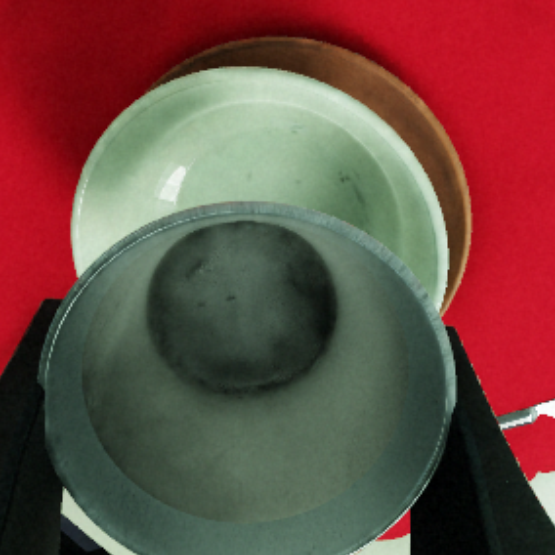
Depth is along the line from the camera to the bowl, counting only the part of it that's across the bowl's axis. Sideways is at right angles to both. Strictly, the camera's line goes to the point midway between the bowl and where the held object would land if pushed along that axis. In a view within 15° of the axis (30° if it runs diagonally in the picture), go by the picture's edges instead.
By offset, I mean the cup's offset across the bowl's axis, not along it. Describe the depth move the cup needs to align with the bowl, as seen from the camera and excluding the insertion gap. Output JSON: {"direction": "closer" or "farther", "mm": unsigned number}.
{"direction": "closer", "mm": 7}
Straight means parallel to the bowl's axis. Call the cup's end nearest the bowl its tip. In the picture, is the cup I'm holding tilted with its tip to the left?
Yes
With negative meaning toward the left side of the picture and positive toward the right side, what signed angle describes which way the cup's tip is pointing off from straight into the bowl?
-7°
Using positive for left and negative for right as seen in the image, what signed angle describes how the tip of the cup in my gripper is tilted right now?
7°
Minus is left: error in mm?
4 mm
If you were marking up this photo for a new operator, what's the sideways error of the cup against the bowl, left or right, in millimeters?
Right, 4 mm
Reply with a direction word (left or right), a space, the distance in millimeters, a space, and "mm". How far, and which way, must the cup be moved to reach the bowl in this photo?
left 4 mm
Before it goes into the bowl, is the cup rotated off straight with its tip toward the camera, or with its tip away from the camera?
It's rotated with its tip away from the camera.
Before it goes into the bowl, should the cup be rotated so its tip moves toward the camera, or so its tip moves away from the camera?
It should be rotated so its tip moves toward the camera.
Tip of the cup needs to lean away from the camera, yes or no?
No
